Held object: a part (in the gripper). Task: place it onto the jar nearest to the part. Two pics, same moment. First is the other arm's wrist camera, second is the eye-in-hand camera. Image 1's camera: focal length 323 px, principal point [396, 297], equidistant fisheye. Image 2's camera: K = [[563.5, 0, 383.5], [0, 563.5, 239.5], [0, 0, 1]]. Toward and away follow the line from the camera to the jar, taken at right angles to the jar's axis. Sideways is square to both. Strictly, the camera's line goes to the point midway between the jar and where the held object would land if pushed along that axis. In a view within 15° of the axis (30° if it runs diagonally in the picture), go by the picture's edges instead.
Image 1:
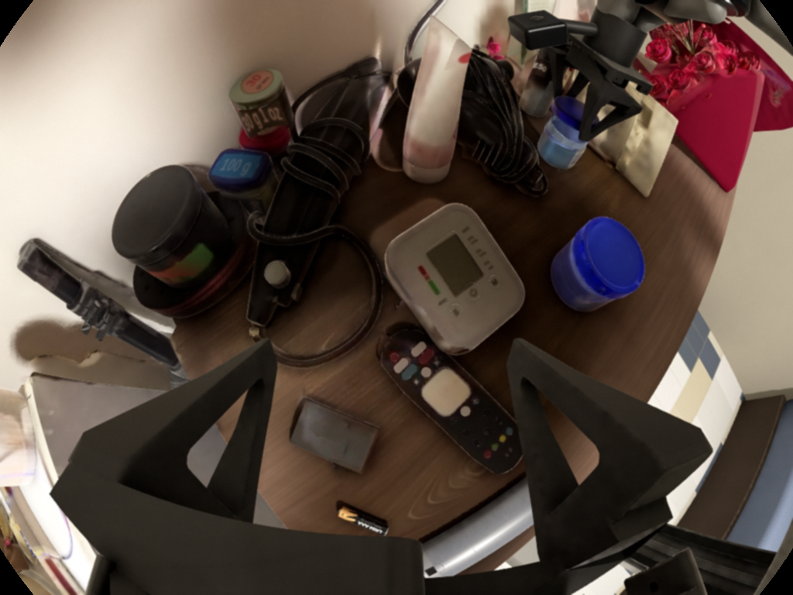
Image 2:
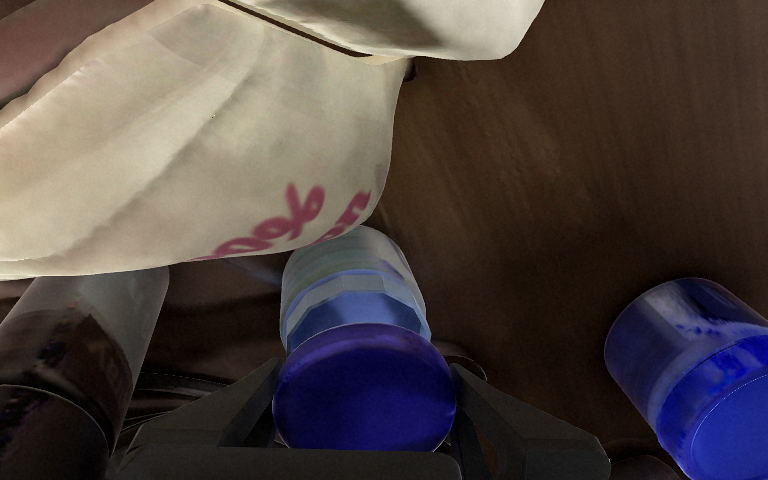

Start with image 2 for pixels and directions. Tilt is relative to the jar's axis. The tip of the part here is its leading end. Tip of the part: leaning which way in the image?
Right
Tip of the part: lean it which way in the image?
Left
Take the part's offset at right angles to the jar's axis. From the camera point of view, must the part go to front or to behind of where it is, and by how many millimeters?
To front, 4 mm
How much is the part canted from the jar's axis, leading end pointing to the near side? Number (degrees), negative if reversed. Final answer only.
-2
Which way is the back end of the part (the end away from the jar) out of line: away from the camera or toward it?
Toward it
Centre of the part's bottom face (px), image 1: [574, 118]
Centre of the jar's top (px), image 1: [570, 127]
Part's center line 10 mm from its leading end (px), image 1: [577, 111]
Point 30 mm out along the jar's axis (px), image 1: [580, 110]
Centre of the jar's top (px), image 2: [359, 350]
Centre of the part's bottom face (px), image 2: [366, 388]
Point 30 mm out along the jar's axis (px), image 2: [370, 410]
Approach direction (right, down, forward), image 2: [-0.15, -0.46, 0.88]
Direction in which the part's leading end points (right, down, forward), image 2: [-0.04, -0.44, 0.89]
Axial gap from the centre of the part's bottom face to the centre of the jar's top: 16 mm
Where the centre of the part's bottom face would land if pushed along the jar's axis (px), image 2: [360, 358]
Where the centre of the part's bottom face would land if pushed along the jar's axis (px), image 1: [568, 127]
